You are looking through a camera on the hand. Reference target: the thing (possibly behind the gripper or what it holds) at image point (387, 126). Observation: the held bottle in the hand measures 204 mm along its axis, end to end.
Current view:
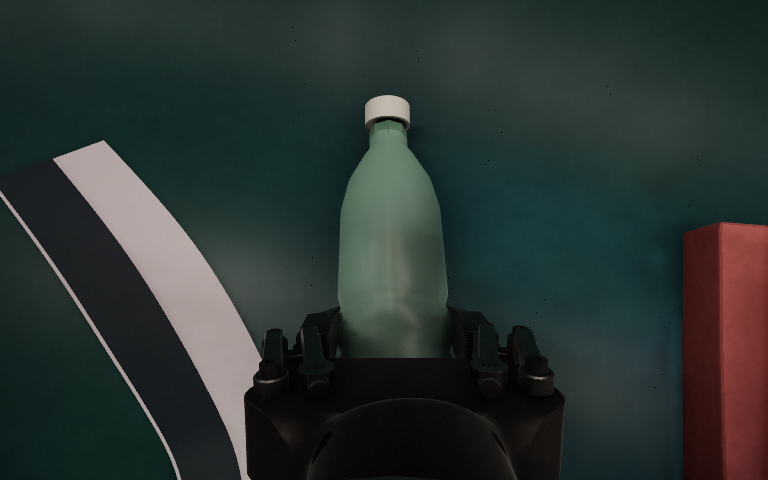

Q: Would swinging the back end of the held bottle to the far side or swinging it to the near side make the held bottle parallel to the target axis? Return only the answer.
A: Far side
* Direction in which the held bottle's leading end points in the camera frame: [-0.02, -0.89, 0.46]
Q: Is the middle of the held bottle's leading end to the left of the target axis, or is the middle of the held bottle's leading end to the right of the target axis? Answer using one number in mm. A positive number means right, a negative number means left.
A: 0.3
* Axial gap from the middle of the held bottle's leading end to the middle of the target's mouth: 4.7 mm
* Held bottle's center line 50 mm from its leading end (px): (389, 195)
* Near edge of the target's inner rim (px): (387, 117)
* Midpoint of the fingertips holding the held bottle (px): (392, 310)
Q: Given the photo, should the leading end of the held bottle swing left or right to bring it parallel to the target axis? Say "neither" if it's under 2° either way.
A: neither
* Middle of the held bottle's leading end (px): (388, 133)
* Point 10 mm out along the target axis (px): (387, 140)
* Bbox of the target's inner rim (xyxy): [368, 117, 406, 134]
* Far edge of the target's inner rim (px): (387, 134)
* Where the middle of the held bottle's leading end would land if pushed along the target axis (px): (387, 126)
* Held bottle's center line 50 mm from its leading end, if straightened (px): (389, 204)
